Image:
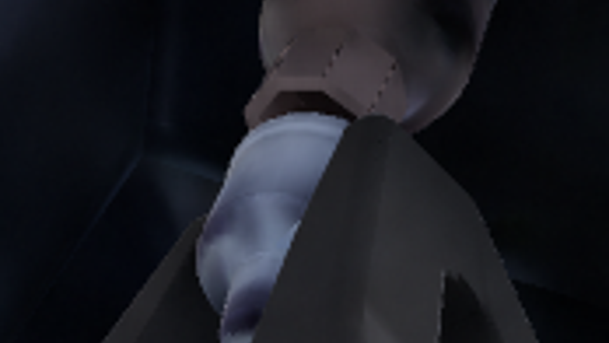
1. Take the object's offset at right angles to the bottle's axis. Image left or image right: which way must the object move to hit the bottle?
Image left
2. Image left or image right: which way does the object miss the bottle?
Image right
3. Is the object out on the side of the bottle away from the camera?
Yes
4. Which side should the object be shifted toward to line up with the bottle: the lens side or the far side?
the lens side
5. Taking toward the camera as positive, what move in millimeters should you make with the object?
2 mm
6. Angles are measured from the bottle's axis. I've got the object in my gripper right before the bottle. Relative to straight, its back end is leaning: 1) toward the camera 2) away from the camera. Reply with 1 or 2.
1
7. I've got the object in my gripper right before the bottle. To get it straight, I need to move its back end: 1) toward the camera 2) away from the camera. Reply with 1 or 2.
2
